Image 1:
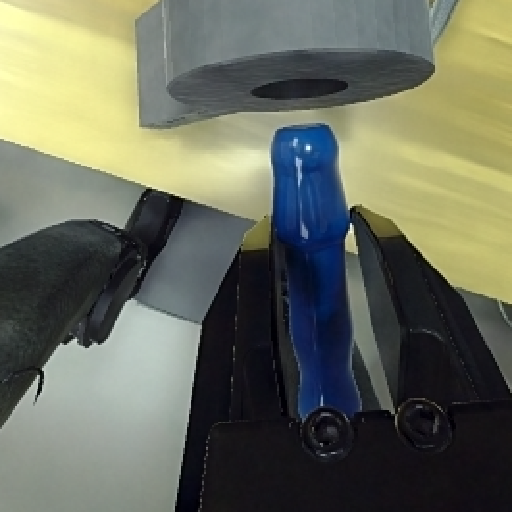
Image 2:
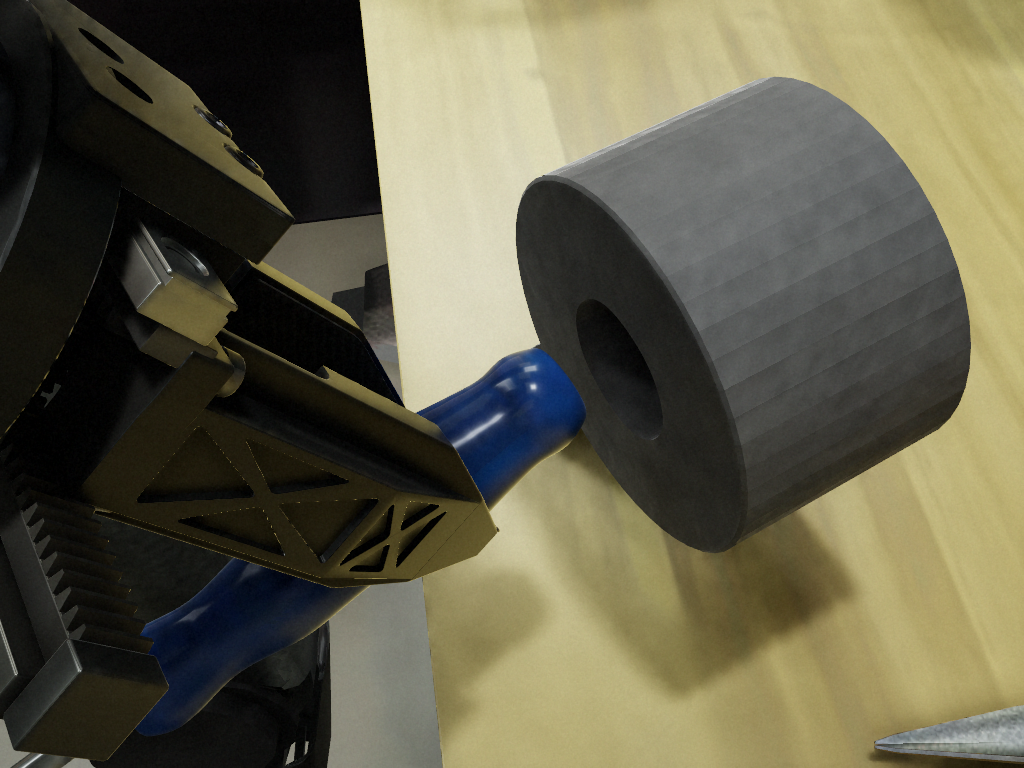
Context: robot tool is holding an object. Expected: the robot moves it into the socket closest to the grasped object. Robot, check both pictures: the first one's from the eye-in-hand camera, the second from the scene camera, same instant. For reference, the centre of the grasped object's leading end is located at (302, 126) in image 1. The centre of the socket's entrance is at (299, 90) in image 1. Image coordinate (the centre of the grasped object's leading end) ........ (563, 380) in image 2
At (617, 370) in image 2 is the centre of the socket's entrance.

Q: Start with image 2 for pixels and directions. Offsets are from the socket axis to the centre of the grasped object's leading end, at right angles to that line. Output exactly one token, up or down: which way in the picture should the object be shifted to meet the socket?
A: down
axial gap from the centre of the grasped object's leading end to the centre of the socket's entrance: 0.0108 m
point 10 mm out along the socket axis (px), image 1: (301, 125)
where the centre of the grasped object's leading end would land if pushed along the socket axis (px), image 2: (616, 354)
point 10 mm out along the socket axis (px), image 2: (569, 394)
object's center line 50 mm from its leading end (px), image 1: (318, 299)
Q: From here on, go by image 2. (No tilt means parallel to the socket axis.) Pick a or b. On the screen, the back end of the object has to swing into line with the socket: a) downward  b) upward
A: b
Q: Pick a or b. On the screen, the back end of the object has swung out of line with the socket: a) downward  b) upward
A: a
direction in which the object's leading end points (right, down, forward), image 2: [0.80, -0.58, 0.13]
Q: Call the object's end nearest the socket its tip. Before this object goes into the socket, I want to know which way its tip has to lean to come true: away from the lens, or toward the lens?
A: Away from the lens
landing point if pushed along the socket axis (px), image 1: (299, 87)
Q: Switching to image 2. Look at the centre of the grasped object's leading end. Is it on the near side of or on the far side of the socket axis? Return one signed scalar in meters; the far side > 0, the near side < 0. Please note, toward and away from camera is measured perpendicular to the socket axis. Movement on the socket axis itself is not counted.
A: -0.0029
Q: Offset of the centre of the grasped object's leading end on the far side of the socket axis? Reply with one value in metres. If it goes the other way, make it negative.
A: -0.0029
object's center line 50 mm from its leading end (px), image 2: (324, 555)
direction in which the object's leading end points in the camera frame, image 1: [-0.10, -0.99, -0.14]
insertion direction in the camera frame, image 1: [-0.07, -0.99, 0.08]
